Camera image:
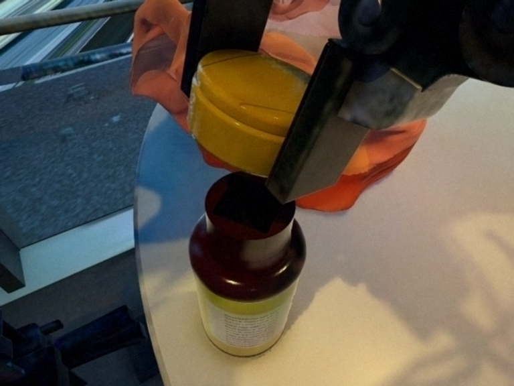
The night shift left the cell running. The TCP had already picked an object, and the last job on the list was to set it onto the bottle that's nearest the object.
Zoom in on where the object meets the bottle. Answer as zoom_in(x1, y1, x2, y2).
zoom_in(150, 40, 380, 270)
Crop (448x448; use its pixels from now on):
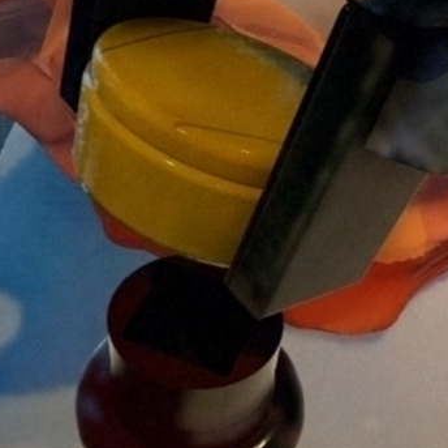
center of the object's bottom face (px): [205, 180]
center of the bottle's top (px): [196, 315]
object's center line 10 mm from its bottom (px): [226, 121]
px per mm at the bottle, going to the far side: 4.1
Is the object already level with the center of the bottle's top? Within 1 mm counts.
no
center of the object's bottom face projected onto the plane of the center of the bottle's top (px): [197, 312]
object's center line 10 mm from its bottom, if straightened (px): [208, 122]
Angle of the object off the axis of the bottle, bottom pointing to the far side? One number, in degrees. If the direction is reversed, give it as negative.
-7
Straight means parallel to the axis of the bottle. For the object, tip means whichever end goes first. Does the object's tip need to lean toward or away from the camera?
It needs to lean away from the camera.
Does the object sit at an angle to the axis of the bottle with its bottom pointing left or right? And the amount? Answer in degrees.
15° left
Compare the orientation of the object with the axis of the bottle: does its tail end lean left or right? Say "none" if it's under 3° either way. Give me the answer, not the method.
right
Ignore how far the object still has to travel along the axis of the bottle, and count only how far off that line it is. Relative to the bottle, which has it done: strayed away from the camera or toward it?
away
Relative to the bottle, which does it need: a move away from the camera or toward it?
toward
